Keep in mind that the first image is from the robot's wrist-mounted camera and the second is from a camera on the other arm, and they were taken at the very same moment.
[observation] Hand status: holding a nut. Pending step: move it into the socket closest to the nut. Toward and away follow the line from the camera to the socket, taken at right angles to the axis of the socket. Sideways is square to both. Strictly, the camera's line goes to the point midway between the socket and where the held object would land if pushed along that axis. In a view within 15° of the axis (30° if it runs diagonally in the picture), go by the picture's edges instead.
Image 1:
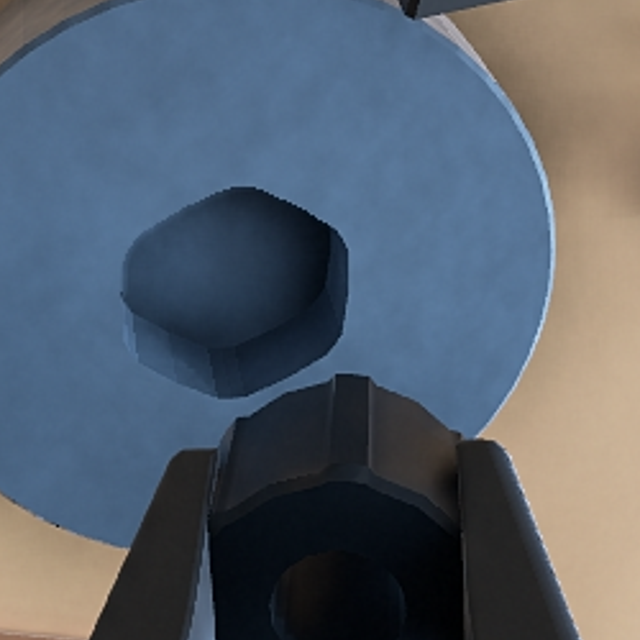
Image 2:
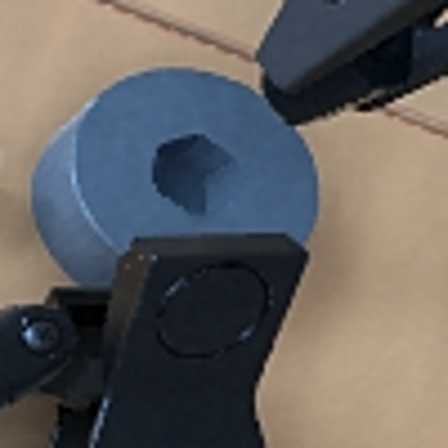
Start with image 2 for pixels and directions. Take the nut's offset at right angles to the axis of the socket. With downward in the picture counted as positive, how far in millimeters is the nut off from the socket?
-4 mm
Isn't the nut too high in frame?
Yes
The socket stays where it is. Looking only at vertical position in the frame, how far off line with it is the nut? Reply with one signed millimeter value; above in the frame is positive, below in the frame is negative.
+4 mm
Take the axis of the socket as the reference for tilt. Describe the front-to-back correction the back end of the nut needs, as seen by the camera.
Leaning toward the camera
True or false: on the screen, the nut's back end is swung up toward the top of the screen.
False
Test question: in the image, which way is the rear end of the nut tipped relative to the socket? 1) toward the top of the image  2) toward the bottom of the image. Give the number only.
2
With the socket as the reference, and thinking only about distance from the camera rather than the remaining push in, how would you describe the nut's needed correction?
Further from the camera
